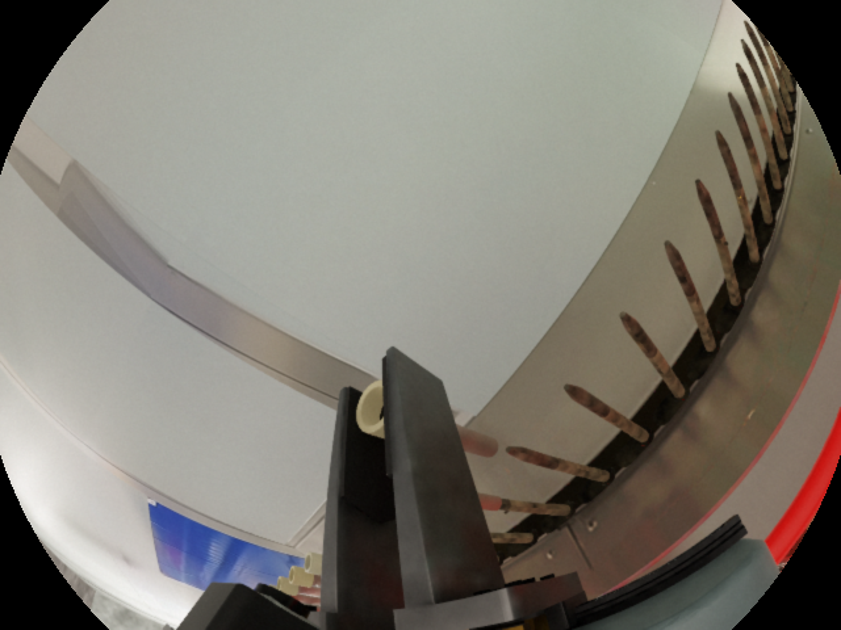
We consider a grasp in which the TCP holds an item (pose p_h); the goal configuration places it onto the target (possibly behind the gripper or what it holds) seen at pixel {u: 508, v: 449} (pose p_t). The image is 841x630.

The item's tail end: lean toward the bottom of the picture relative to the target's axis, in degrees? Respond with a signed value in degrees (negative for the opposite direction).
0

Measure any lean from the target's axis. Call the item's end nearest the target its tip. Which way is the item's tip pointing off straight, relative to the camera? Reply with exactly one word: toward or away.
away

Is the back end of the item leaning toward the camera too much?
Yes

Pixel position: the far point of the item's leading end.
(480, 444)

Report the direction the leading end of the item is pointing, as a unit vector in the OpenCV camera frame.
[0.66, 0.48, 0.58]

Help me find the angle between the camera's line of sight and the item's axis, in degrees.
31

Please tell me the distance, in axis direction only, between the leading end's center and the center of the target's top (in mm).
15.0

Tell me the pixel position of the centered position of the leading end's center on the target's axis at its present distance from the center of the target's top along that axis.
(491, 444)

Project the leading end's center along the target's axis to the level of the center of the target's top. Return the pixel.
(506, 452)
